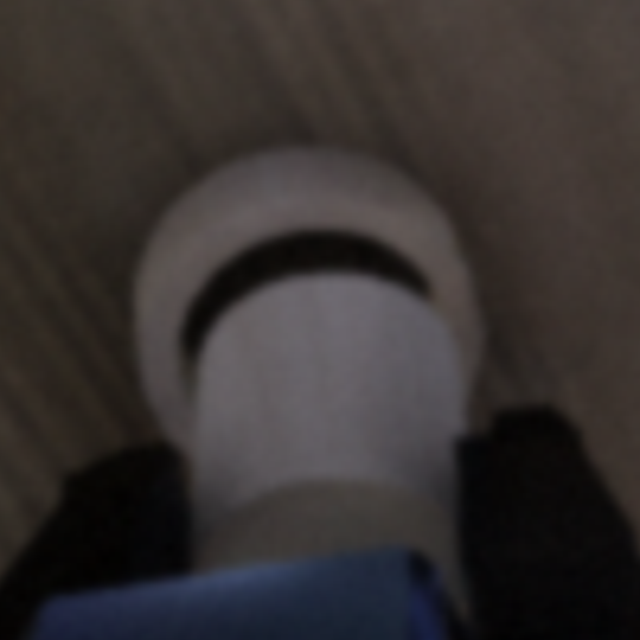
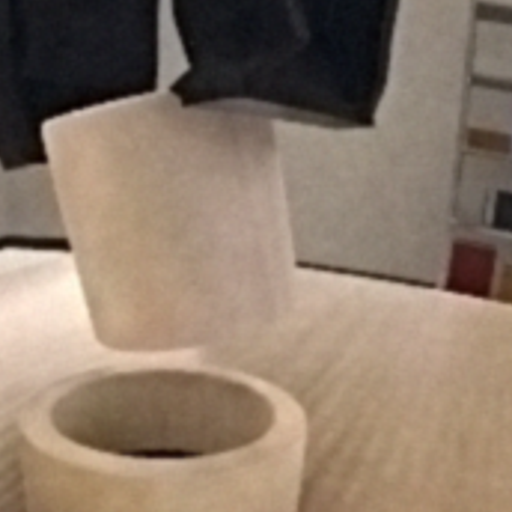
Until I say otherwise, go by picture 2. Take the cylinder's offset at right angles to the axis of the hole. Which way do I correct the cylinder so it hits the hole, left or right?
left
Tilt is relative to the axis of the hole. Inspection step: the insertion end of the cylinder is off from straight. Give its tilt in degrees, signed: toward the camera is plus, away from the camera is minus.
-4°
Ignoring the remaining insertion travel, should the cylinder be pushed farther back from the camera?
No.
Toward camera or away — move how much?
2.9 mm toward the camera.
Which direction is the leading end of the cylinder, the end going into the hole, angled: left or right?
right
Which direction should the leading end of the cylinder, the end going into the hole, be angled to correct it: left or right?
left
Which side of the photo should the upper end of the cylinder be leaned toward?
The right.
